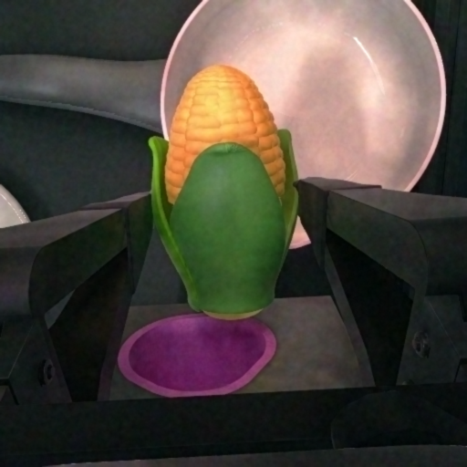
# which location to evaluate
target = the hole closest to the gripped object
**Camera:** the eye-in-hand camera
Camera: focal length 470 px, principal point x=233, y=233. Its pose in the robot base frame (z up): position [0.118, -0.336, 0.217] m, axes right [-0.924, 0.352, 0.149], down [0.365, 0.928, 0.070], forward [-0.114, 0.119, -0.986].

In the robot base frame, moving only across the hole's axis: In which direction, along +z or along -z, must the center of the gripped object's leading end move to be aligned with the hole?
+z

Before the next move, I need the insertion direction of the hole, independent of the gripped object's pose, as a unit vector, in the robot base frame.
[0.26, 0.93, -0.25]

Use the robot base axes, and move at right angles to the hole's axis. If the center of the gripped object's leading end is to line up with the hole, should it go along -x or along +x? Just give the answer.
+x

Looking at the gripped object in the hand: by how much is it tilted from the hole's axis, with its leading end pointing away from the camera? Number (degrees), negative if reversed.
0

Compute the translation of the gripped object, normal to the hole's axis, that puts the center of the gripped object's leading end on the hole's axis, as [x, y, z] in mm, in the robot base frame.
[13.2, -2.4, 4.8]

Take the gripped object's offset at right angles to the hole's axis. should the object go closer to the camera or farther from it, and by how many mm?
closer to the camera, 6.2 mm

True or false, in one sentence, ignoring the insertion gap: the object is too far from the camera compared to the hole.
True, it is too far from the camera.

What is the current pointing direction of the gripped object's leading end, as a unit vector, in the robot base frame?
[0.26, 0.93, -0.25]
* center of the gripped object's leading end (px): x=233, y=304
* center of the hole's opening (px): x=198, y=347
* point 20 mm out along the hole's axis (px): x=193, y=294
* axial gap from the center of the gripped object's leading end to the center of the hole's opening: 12.0 mm
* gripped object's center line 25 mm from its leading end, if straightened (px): x=229, y=236
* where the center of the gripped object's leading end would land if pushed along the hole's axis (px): x=234, y=334
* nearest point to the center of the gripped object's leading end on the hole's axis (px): x=195, y=316
